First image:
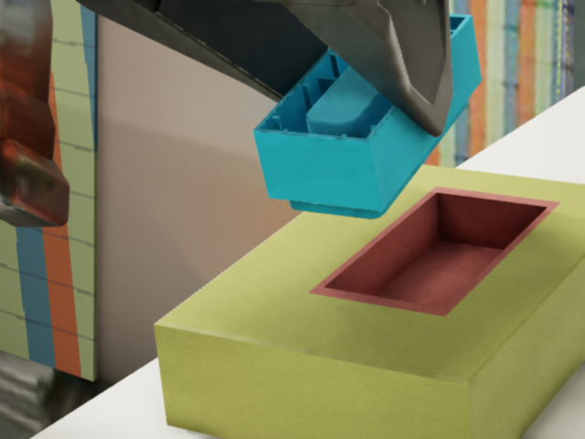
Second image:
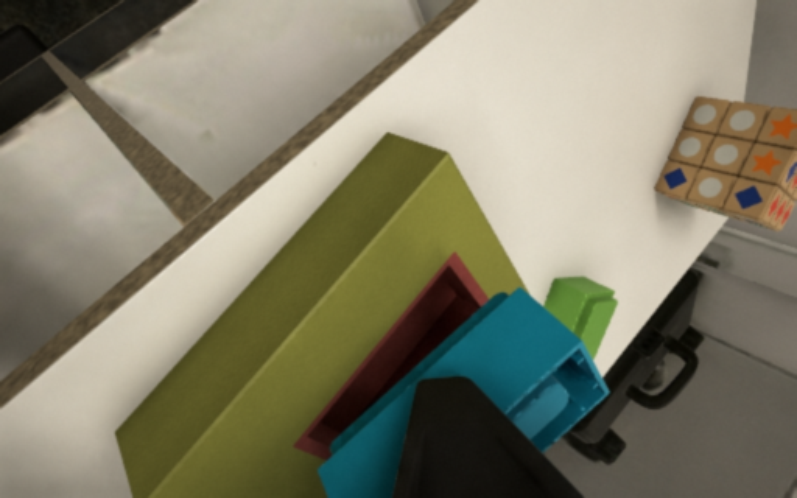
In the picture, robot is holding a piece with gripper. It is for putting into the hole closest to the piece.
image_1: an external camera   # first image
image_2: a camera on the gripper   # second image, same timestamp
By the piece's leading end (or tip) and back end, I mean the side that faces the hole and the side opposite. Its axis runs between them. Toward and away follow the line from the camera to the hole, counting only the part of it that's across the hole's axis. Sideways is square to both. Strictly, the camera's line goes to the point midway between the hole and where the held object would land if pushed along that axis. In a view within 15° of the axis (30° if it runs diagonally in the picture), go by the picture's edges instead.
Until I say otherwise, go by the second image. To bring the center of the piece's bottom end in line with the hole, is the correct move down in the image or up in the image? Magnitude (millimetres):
Down, 1.9 mm

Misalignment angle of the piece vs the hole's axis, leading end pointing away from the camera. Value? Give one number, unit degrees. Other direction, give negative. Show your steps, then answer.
Leading end at (436, 385)
10 mm back along its center line: (457, 415)
If it were straight, that would be at (463, 409)
The difference has a component of 0.1 px closer to the camera
At about 1.97 px/mm, that's 0.1 / 1.97 = 0.1 mm
Its back end leans asin(0.1 / 10) = 1° that way, so its leading end points farther from the camera
Final answer: 1

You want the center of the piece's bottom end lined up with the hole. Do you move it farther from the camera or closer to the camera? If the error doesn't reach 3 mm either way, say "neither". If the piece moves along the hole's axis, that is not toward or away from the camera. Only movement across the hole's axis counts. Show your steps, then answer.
The second image: leading end at (436, 385), hole at (406, 368)
The first image: leading end at (382, 153), hole at (440, 245)
Let g be the gap along the axis, d the offset away from the second image's camera, and s the offset downward in the second image
s ≈ -1.9 mm
In the second image it looks 8.9 mm out along the axis: 0.82 g + 0.58 d = 8.9
In the first image it looks -13.6 mm across the axis (right is positive): 0.88 d - 0.47 s = -13.6
Solving: g = 22.5 mm, d = -16.5 mm
Final answer: Farther
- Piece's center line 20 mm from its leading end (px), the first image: (369, 85)
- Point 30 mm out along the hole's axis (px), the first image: (434, 135)
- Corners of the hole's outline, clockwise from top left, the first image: (323, 287), (436, 192), (547, 207), (444, 307)
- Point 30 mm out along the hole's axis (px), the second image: (473, 428)
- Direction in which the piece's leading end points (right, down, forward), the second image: [-0.46, -0.51, 0.73]
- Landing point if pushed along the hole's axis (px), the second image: (385, 341)
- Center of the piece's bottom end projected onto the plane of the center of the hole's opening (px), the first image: (387, 233)

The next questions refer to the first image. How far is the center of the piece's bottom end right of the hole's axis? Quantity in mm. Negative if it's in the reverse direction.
-13.4

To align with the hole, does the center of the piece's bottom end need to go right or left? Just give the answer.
Right
